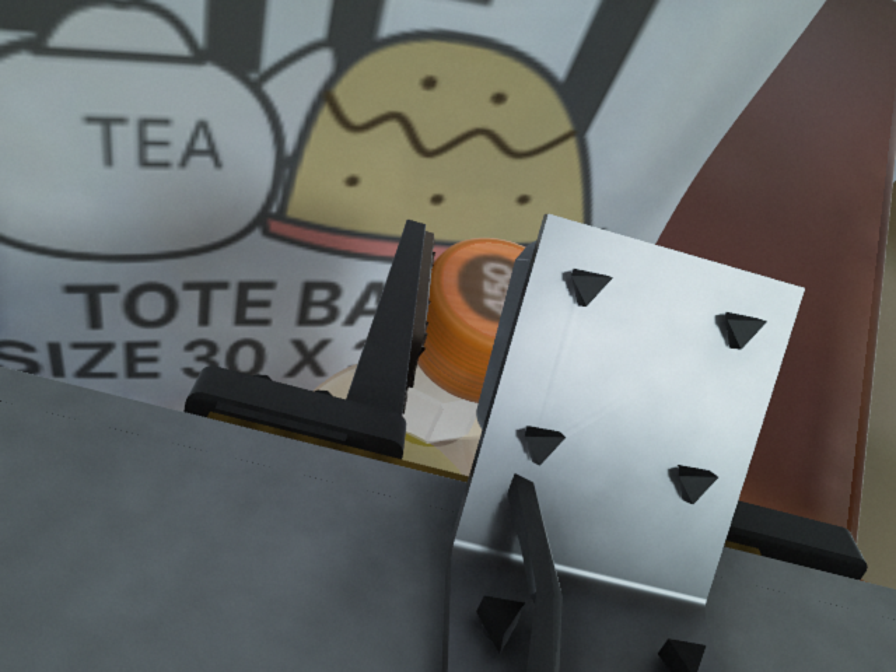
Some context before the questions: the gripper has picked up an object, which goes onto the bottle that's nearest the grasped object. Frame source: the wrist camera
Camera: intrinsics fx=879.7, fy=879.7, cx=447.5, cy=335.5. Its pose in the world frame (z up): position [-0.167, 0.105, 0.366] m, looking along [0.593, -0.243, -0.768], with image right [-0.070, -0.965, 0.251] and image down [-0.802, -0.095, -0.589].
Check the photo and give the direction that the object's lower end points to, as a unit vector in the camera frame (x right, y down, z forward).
[-0.25, 0.59, 0.77]

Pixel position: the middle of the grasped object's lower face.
(478, 343)

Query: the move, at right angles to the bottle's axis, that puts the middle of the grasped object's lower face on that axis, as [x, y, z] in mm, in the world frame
[-0.3, 6.1, 0.0]

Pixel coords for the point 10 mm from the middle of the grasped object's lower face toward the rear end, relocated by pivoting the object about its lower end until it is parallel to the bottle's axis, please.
(491, 316)

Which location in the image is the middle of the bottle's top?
(444, 358)

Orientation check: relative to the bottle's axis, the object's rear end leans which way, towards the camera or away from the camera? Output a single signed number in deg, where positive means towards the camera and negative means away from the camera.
0

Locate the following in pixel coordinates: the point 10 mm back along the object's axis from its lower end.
(491, 316)

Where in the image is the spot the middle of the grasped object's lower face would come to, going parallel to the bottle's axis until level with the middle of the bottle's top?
(470, 360)

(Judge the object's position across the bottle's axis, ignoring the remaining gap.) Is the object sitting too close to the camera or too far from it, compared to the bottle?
Too far

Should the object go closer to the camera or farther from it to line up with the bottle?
Closer

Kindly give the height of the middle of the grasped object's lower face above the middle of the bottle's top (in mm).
6.2

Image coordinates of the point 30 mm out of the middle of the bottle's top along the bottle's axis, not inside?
(482, 271)

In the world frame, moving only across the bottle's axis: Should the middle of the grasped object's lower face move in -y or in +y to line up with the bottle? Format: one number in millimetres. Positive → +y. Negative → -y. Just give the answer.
6.1
